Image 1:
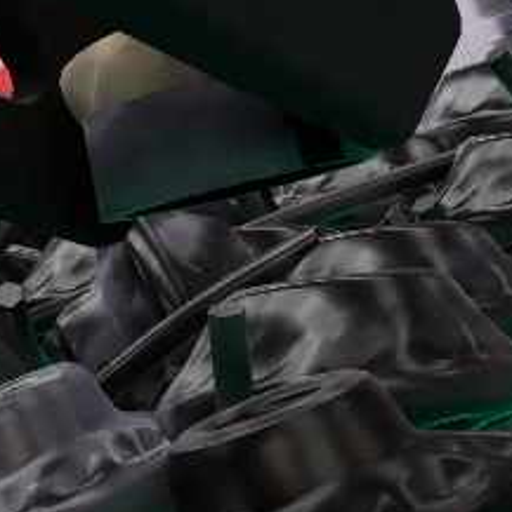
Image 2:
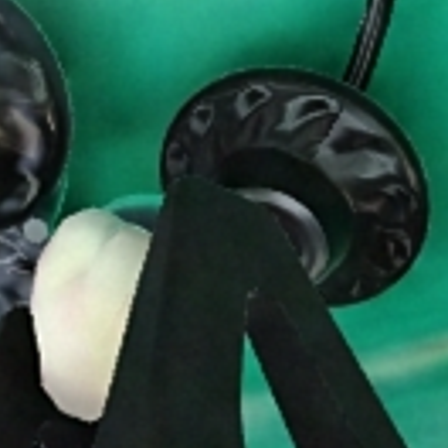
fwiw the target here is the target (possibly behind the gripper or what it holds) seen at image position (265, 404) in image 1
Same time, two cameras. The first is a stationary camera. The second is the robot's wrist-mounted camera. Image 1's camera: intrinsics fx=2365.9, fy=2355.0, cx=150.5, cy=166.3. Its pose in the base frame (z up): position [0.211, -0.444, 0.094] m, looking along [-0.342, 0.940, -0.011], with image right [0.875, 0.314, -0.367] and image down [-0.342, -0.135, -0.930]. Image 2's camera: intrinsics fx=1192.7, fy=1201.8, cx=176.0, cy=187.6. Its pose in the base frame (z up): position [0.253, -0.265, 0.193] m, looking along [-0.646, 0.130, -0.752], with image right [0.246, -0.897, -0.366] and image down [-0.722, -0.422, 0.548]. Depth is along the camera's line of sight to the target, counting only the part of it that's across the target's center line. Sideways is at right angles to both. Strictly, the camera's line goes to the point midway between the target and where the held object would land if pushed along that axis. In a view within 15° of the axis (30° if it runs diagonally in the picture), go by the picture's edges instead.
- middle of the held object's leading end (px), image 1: (241, 189)
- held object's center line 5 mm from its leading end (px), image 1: (227, 133)
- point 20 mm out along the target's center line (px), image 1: (177, 182)
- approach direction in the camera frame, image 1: [0.37, 0.93, 0.01]
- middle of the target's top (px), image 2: (263, 244)
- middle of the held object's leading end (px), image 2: (165, 283)
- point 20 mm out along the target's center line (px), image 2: (214, 338)
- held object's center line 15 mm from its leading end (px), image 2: (108, 345)
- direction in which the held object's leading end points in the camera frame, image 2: [0.44, -0.41, 0.80]
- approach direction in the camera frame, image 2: [0.37, -0.55, 0.75]
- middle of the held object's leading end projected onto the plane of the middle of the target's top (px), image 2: (212, 206)
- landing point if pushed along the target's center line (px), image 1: (314, 373)
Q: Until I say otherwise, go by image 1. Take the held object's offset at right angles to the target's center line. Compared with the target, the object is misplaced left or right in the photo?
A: Right
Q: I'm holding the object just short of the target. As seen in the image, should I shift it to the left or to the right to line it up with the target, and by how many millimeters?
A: To the left, 4.9 mm
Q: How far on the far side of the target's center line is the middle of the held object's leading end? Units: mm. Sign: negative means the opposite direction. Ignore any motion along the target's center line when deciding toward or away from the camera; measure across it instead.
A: 7.3
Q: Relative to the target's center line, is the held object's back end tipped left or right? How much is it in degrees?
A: right, 8°
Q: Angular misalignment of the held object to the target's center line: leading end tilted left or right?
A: left
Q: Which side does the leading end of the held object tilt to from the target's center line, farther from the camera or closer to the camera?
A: closer
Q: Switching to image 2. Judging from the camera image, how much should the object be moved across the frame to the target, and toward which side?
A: 8.7 mm toward the right
